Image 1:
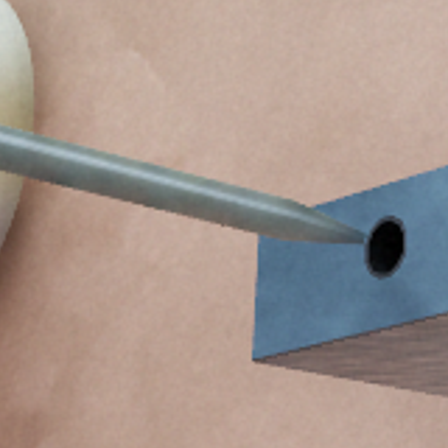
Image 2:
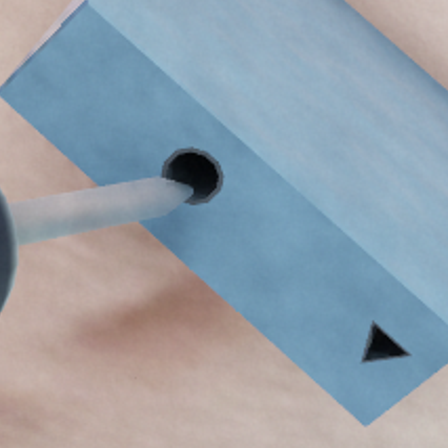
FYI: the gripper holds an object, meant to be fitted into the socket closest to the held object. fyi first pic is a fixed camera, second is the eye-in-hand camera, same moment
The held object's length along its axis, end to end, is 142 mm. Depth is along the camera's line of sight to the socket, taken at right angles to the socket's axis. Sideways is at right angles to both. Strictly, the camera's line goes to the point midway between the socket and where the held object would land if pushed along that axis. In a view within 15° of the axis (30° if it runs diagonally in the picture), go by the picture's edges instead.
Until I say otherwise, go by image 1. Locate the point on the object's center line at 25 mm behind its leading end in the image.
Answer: x=109, y=178
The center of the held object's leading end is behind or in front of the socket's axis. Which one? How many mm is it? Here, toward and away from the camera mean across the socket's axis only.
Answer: in front, 0.3 mm
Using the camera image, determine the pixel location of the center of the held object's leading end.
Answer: x=363, y=238
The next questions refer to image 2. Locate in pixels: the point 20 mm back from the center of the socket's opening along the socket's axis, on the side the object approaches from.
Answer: x=141, y=259
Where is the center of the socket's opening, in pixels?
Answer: x=192, y=176
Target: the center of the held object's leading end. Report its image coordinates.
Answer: x=188, y=190
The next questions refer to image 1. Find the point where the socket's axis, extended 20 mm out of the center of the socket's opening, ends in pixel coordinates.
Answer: x=222, y=205
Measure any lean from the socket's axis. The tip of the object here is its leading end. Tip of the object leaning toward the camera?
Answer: Yes
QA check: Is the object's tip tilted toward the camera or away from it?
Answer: The tip is tilted 20° toward the camera.
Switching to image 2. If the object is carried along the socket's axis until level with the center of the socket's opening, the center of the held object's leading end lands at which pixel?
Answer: x=195, y=177
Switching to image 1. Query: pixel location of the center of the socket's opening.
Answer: x=385, y=247
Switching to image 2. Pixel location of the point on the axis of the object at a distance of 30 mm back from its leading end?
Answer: x=54, y=219
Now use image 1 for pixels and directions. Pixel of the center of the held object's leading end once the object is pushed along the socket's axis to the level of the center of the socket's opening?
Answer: x=388, y=245
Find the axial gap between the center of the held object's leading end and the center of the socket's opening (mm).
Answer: 3.3 mm
